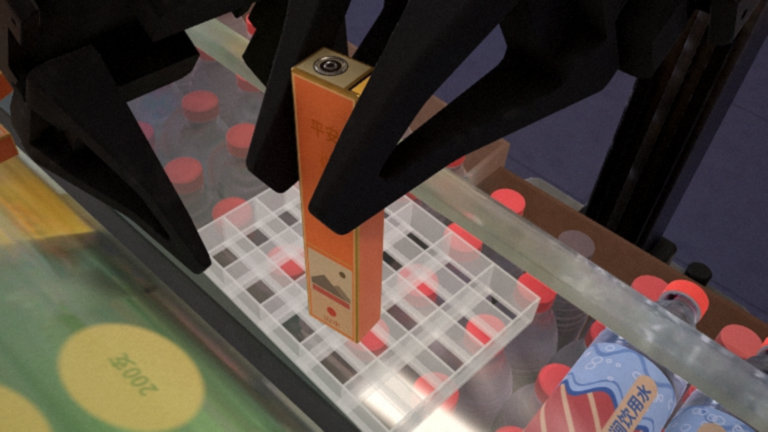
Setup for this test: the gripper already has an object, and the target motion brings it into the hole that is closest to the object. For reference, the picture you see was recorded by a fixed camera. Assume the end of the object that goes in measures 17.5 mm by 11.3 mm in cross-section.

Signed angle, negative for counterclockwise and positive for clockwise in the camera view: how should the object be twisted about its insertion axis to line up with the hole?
9°

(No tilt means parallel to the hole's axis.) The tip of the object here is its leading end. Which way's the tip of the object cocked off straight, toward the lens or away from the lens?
Toward

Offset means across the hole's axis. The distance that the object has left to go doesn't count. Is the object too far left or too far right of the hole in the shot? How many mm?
Right, 1.4 mm

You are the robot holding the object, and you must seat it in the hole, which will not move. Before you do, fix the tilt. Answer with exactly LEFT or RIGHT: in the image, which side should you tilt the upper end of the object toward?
RIGHT

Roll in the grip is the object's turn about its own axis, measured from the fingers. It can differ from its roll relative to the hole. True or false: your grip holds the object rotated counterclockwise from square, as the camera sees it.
True

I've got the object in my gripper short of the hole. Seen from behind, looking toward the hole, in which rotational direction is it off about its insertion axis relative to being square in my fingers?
Counter-clockwise

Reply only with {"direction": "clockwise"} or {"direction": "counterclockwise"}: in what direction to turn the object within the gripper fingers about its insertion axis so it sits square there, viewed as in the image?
{"direction": "clockwise"}

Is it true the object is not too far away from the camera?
Yes
